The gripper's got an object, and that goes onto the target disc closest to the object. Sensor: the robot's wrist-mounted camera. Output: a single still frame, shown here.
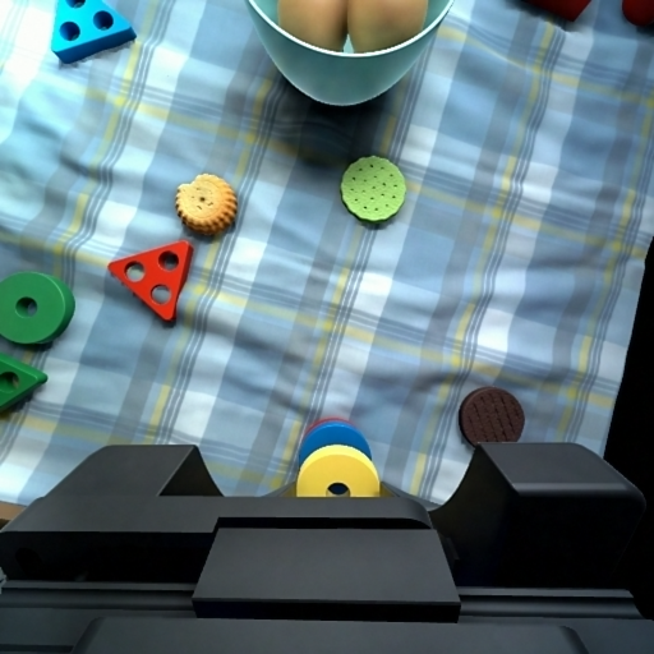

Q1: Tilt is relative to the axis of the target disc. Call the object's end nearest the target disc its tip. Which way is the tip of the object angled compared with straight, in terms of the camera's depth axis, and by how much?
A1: Toward the camera, 5°
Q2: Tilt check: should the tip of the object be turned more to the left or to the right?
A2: left
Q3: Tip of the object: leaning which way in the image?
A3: Right
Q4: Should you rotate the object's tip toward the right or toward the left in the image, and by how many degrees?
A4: Toward the left, 6°
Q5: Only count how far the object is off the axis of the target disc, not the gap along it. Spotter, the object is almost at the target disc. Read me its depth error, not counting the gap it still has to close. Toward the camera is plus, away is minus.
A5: -4.4 mm
